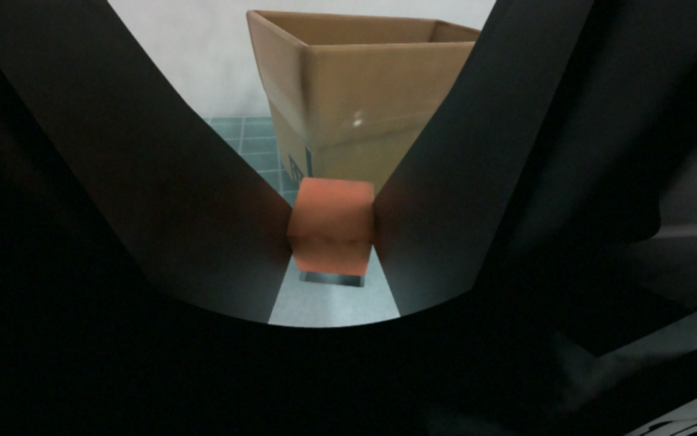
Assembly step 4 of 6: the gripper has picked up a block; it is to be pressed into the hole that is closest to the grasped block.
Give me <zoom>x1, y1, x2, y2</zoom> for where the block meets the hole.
<zoom>260, 160, 400, 300</zoom>
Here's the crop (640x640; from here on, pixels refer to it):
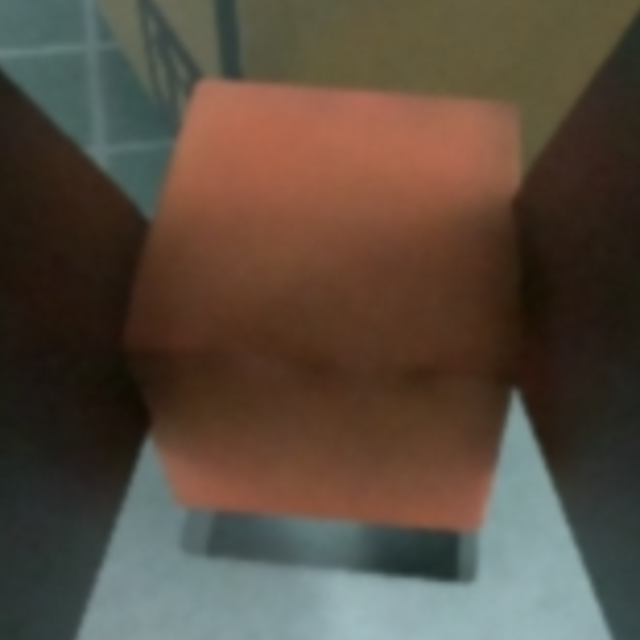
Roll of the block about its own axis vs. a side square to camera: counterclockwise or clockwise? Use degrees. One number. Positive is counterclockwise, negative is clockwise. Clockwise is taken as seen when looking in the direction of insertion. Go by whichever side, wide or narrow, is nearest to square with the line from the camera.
-9
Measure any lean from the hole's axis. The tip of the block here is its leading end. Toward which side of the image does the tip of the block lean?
Right
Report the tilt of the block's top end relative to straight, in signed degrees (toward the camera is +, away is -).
+3°
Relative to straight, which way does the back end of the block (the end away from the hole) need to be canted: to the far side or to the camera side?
Far side
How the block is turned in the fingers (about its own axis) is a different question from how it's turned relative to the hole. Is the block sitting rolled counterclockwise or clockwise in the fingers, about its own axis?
Clockwise
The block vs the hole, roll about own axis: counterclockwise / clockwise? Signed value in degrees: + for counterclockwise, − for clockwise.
0
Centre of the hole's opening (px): (344, 437)
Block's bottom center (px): (345, 388)
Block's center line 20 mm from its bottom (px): (340, 295)
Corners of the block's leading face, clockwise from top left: (231, 265), (490, 286), (483, 535), (173, 508)
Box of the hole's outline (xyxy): [176, 314, 482, 585]
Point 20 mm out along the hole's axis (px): (350, 352)
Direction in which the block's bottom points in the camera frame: [-0.03, 0.60, 0.80]
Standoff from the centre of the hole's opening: 12.6 mm
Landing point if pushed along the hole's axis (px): (342, 438)
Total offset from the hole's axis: 0.4 mm
